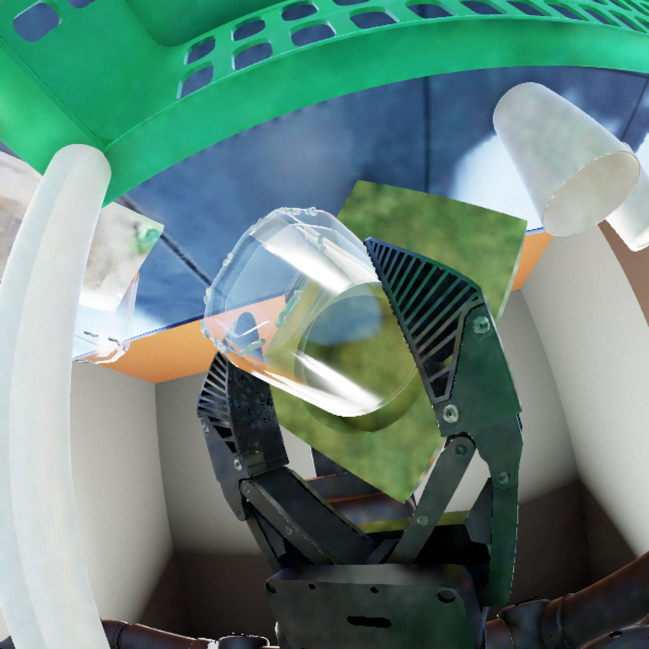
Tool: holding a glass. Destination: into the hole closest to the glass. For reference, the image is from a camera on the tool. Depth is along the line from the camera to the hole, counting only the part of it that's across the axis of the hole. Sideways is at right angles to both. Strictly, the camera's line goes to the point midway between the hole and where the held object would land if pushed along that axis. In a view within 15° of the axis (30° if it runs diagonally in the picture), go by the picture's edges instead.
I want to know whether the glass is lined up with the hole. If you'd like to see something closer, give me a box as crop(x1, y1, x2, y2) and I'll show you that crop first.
crop(200, 220, 500, 520)
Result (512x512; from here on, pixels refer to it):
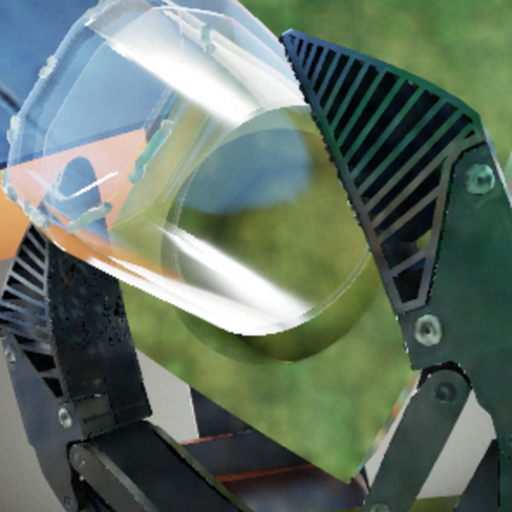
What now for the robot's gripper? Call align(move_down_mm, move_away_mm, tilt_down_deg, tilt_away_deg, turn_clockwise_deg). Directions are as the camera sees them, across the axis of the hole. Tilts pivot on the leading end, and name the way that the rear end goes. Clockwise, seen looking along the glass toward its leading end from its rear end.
align(9.0, 0.2, 1, -15, 0)
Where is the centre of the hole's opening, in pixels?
[266, 242]
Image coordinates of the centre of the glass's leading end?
[268, 209]
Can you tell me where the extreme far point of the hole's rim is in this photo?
[179, 189]
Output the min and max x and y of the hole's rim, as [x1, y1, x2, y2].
[161, 128, 386, 365]
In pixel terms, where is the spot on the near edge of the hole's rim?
[369, 305]
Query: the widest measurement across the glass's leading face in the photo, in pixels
252 px
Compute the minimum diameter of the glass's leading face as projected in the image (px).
196 px
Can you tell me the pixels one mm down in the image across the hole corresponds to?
3.2
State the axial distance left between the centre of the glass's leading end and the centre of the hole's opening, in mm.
12.2 mm
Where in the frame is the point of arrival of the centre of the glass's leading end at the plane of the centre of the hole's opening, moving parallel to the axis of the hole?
[281, 218]
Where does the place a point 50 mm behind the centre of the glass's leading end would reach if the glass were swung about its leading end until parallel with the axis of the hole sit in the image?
[188, 155]
